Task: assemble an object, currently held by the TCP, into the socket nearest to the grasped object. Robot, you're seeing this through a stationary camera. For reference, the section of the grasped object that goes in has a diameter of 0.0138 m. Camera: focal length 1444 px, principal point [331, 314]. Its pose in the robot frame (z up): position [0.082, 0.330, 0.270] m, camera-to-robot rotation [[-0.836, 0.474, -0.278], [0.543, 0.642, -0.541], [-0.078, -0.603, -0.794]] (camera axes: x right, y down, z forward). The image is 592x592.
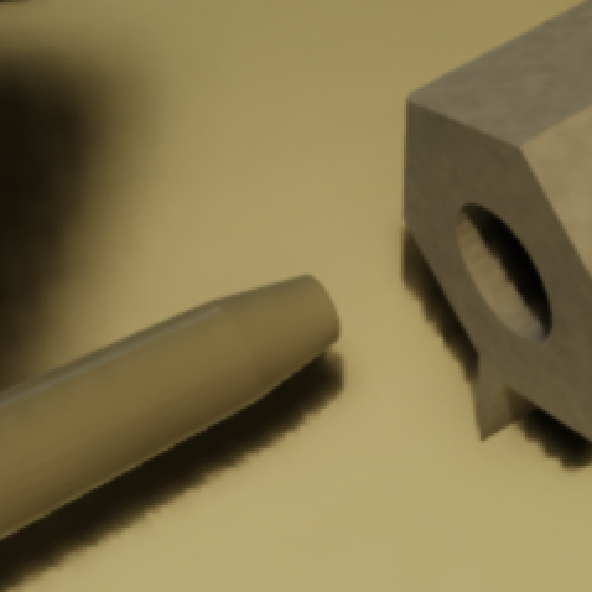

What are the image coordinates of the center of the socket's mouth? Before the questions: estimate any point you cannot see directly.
[502, 273]

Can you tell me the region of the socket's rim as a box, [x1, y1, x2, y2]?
[456, 203, 552, 342]

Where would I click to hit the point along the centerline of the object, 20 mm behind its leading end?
[168, 382]

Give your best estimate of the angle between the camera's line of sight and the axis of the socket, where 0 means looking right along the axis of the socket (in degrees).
67°

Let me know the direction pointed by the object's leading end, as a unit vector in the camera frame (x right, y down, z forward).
[0.85, -0.42, 0.34]

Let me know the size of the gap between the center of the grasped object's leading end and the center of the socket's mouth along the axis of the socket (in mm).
17.7 mm

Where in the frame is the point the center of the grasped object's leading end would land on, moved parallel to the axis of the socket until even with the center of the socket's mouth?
[447, 236]

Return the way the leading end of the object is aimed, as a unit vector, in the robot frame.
[-1.00, 0.01, -0.08]

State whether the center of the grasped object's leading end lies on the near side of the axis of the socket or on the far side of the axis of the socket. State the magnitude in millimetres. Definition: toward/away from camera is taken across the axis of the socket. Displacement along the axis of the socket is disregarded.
Far side, 8.8 mm

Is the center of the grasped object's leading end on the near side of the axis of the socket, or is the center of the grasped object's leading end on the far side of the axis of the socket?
Far side

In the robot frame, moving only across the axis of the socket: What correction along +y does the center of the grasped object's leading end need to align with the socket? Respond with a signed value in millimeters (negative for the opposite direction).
10.6

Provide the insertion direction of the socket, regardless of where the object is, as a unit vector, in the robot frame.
[-1.00, 0.00, 0.00]

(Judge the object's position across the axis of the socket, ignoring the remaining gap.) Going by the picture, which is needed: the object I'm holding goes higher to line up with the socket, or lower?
lower

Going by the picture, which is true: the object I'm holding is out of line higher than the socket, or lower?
higher

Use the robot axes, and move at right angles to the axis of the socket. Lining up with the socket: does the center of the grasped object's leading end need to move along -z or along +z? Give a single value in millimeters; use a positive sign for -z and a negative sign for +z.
-3.5

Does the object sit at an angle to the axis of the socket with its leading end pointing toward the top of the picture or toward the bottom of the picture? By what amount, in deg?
Down, 3°

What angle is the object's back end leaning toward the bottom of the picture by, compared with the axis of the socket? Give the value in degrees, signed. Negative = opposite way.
-3
